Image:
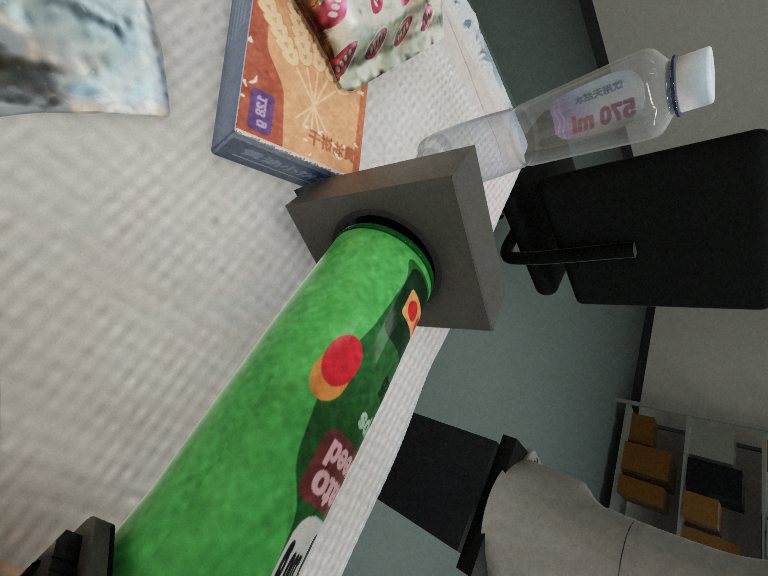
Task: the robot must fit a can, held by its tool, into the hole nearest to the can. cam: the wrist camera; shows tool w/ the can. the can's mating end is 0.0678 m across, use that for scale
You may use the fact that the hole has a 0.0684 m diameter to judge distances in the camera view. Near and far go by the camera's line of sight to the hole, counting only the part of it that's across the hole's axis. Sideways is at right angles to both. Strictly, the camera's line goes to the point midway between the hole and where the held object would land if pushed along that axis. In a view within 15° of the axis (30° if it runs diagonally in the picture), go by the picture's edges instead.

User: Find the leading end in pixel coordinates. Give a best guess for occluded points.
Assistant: [383, 267]
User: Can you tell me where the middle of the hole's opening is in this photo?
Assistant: [384, 263]
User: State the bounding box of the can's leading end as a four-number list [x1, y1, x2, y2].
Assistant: [335, 222, 434, 304]
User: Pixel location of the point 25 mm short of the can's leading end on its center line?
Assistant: [365, 296]
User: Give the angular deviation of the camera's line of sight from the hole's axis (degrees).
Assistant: 45.8°
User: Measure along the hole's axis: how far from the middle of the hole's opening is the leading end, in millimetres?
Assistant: 4.3 mm
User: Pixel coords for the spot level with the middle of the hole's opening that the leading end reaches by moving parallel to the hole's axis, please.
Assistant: [386, 263]
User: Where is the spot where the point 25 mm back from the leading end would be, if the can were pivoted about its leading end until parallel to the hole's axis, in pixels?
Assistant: [364, 293]
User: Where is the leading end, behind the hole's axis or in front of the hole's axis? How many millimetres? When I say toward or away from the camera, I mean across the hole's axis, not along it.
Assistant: In front, 1.4 mm
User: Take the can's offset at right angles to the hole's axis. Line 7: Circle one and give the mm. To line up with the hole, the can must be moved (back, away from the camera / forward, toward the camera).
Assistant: Back, away from the camera, 1.4 mm
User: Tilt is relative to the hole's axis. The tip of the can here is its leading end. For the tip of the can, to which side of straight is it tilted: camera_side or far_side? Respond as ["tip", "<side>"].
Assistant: ["tip", "camera_side"]
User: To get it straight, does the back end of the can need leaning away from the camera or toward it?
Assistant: Toward the camera
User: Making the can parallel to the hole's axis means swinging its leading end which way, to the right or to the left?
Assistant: Right
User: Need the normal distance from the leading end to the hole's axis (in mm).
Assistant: 1.5 mm
